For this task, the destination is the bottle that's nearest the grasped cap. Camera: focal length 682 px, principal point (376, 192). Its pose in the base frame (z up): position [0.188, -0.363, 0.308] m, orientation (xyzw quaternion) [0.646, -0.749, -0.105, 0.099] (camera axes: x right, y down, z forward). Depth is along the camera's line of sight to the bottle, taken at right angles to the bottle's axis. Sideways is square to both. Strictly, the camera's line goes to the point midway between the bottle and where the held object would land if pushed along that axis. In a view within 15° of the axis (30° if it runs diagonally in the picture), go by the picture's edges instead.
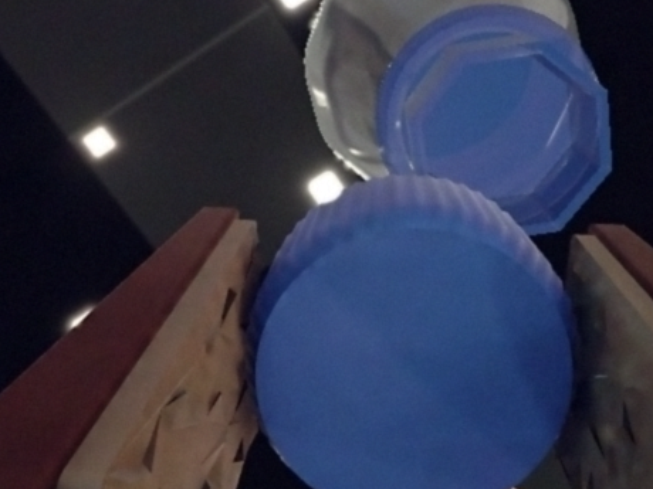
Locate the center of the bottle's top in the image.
(511, 145)
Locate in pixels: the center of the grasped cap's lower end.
(405, 311)
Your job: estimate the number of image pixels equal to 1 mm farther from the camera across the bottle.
8.1
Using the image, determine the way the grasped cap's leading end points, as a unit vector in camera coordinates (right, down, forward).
[0.00, -0.20, 0.98]
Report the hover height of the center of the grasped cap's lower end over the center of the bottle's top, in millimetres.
11.9
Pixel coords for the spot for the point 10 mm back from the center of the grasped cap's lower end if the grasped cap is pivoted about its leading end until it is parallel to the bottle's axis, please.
(411, 359)
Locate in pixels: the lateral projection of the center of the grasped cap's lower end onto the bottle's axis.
(535, 171)
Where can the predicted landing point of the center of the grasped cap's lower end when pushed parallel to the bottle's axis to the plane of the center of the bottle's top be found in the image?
(400, 268)
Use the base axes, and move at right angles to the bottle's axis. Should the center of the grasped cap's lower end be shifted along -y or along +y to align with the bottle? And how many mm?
15.1 mm -y
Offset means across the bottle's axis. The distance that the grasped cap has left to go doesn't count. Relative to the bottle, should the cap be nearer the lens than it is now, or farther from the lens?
Nearer
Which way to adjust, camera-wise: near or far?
Near.
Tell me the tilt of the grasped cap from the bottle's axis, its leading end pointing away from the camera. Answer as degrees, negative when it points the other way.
5
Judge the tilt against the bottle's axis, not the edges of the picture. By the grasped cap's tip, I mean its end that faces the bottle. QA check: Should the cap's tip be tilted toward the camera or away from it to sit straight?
The tip should be tilted 5° toward the camera.
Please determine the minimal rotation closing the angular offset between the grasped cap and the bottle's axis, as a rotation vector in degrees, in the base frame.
[0, -5, 0]
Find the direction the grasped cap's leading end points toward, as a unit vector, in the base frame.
[-0.08, 0.00, -1.00]
